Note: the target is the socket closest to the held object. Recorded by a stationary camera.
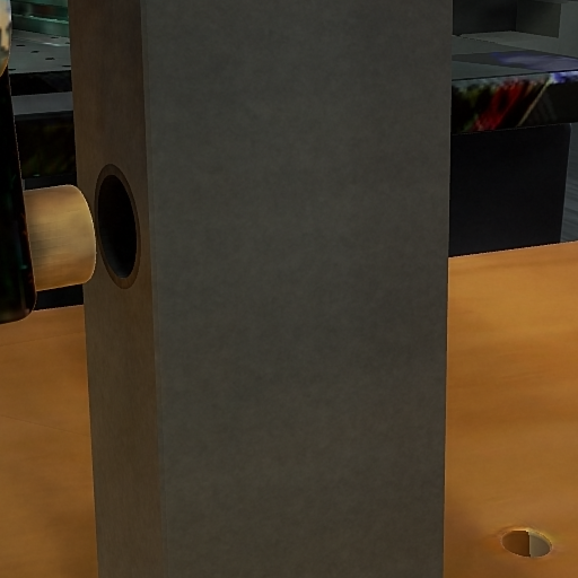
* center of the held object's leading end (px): x=81, y=233
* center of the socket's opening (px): x=116, y=226
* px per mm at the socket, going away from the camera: 2.8
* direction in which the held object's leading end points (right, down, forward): [0.92, -0.14, 0.36]
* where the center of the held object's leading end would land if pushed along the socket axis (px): x=135, y=225
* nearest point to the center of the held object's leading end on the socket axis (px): x=64, y=233

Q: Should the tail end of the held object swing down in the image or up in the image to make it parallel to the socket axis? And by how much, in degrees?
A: up, 1.2°

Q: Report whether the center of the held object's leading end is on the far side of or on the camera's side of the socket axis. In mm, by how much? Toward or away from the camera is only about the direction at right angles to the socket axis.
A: camera's side, 6 mm

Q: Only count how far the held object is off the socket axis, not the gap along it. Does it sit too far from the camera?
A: No.

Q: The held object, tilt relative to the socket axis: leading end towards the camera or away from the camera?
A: towards
